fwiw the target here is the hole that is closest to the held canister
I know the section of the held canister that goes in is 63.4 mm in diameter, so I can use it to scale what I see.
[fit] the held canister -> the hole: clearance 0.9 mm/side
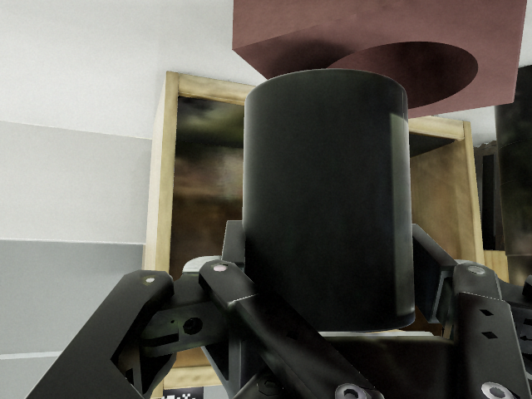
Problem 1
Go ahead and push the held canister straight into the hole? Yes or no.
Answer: No. Tilt the held canister's back end 4° closer to the camera, pivoting on its leading end. Move the held canister 27.7 mm right and 17.3 mm farther from the camera. Then guide it straight in.
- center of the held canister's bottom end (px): [323, 98]
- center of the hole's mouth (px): [392, 83]
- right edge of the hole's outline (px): [476, 76]
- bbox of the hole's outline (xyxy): [316, 41, 478, 112]
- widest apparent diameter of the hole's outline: 164 px
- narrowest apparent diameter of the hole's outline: 67 px
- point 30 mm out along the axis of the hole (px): [395, 151]
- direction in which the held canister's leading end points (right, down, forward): [0.01, -1.00, 0.09]
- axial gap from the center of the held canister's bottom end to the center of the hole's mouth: 11.9 mm
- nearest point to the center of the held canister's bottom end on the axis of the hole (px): [393, 109]
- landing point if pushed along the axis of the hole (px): [323, 70]
